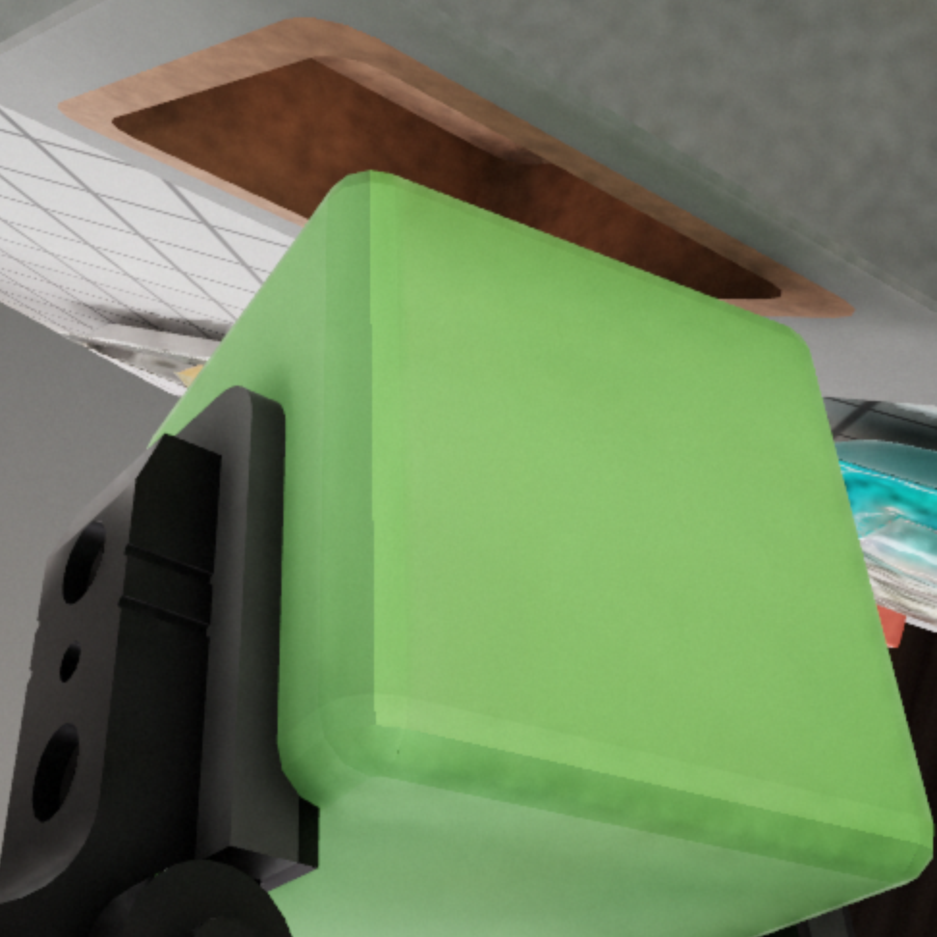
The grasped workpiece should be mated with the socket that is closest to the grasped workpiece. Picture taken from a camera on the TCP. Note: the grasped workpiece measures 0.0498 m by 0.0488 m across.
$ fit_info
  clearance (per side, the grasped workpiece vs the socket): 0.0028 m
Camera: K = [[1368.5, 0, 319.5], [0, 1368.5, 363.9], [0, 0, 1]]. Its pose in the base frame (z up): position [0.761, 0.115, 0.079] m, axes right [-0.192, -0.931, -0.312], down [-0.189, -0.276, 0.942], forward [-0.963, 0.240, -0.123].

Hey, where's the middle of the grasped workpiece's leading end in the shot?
(457, 384)
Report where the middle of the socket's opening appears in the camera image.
(425, 204)
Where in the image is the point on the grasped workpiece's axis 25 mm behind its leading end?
(470, 610)
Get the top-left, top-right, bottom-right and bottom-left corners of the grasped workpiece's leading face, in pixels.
(354, 147), (809, 323), (528, 548), (145, 439)
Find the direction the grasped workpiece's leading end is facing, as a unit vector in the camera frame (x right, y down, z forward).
[0.02, -0.79, 0.61]
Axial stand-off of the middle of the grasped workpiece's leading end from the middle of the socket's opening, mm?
17.8 mm
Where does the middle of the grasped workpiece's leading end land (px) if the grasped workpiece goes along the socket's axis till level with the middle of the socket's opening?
(509, 219)
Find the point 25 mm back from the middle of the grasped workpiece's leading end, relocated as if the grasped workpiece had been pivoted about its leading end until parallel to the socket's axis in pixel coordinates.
(380, 626)
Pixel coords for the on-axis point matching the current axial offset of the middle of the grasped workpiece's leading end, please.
(373, 364)
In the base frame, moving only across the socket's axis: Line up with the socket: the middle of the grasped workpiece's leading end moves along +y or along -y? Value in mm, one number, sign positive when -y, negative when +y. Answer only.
-9.4
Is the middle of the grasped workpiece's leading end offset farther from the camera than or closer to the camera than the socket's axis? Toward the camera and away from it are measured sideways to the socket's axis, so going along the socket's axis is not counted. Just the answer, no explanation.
Closer
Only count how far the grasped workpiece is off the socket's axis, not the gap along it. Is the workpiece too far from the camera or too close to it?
Too close to the camera, by 4.4 mm.
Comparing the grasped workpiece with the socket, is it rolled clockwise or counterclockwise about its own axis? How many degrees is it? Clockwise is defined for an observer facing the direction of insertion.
9 degrees counterclockwise
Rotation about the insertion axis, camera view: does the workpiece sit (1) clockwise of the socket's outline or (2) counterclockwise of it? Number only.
2
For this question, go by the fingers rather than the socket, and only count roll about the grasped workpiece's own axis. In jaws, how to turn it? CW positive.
+9°
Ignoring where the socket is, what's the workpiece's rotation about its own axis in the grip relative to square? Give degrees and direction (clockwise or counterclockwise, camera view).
9° counterclockwise
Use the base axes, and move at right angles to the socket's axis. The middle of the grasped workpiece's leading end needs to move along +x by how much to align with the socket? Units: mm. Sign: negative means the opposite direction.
-2.8
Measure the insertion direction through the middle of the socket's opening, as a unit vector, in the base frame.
[0.00, 0.00, -1.00]
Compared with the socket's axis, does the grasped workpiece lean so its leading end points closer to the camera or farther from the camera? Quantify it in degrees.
31 degrees farther
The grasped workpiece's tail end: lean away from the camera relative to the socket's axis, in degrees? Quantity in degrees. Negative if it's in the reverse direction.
-31
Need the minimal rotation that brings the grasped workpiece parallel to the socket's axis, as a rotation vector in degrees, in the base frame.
[-21, -27, 0]
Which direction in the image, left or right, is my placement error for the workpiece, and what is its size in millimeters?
Right, 8.8 mm
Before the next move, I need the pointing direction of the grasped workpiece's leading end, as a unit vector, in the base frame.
[-0.45, 0.35, -0.82]
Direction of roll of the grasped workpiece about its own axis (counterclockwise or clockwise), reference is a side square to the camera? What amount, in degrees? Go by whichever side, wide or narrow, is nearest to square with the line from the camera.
33 degrees clockwise
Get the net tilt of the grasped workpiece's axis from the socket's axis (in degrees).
35
